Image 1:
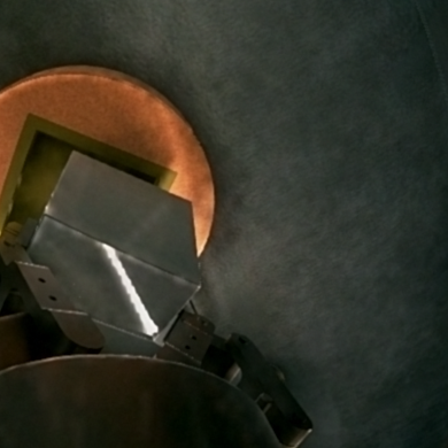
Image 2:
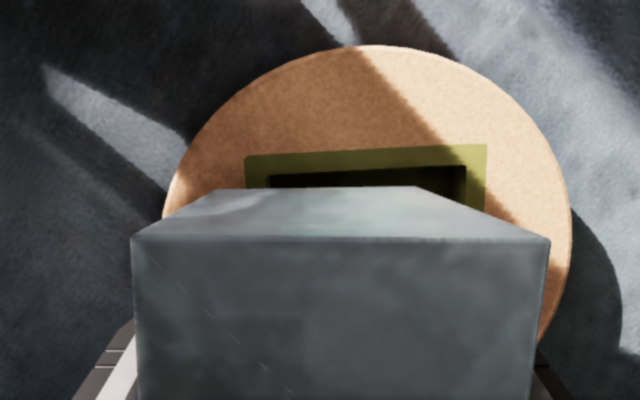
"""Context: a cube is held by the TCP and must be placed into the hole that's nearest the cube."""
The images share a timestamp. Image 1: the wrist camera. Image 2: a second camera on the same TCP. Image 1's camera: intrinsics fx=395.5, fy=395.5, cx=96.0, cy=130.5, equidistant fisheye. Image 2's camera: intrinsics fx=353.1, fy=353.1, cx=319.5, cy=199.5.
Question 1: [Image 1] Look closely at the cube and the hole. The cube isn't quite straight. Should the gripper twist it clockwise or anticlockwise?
anticlockwise
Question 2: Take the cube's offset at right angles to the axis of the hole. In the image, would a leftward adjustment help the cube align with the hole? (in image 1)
Yes
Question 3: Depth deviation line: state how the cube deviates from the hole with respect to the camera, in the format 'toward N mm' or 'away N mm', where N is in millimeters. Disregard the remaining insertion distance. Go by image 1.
away 1 mm
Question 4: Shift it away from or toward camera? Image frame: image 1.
Toward
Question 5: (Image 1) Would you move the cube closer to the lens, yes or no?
Yes
